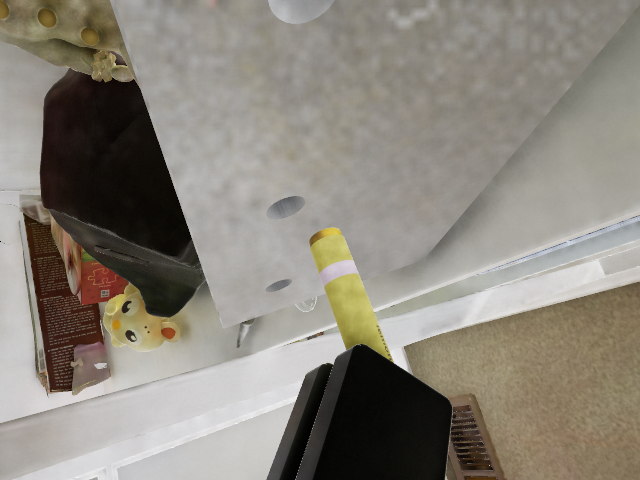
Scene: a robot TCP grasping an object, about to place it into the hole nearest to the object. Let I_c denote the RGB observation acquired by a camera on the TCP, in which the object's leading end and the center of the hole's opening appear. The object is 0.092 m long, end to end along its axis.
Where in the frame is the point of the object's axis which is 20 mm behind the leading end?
[356, 321]
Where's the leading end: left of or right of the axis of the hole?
Right
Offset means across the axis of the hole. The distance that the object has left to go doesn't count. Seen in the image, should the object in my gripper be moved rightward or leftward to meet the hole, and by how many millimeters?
Leftward, 5.5 mm
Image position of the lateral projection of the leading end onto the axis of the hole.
[300, 244]
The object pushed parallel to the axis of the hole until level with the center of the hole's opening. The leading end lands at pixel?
[308, 199]
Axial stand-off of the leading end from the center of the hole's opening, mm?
9.5 mm
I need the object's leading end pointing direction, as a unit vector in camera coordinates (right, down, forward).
[-0.32, -0.86, 0.39]
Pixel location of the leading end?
[324, 235]
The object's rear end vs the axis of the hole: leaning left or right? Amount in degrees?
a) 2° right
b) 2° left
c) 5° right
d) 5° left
b
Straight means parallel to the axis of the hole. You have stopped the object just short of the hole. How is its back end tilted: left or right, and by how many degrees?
Left, 2°
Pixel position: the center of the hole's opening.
[285, 208]
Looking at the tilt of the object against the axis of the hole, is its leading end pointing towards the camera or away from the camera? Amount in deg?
Away, 2°
